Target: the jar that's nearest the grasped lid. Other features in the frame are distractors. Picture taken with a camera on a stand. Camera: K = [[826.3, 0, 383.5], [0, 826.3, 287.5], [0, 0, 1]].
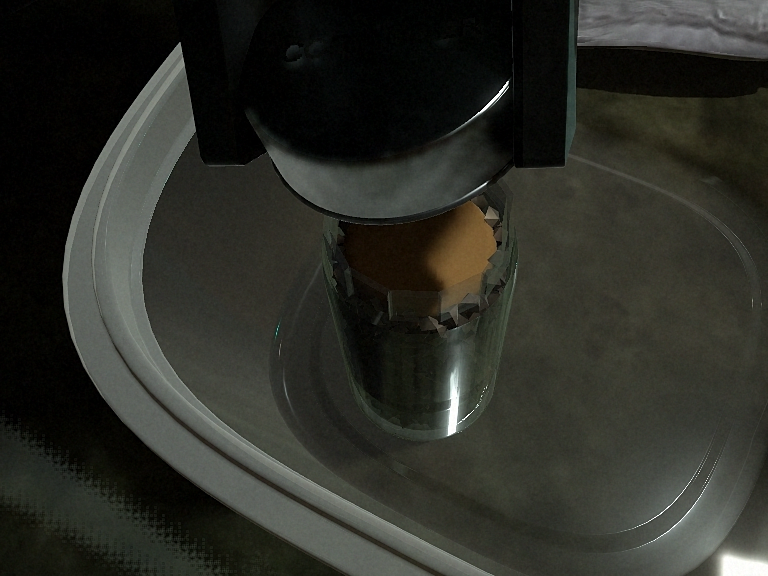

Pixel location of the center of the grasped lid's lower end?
[402, 107]
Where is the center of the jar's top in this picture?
[418, 212]
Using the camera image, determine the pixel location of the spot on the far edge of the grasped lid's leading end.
[400, 7]
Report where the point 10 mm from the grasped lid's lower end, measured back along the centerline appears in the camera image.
[387, 62]
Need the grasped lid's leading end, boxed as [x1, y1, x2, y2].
[269, 4, 547, 227]
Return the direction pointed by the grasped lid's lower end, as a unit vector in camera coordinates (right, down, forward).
[0.24, 0.48, 0.85]
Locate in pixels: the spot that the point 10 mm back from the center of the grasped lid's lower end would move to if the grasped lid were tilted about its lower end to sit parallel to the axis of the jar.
[400, 62]
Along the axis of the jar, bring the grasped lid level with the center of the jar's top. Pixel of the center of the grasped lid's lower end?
[408, 220]
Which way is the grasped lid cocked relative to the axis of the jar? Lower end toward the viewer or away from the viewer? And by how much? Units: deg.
Toward, 2°
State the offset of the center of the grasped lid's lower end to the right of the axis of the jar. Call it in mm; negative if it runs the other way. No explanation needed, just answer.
-2.0
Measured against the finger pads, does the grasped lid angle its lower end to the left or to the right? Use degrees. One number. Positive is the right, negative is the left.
0
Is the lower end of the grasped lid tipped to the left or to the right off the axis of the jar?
Right
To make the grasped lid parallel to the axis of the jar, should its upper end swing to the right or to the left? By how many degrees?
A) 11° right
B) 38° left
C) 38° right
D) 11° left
A
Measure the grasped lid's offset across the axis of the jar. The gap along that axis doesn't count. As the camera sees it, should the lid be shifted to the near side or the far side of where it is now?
the far side
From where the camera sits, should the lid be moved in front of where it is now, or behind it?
behind
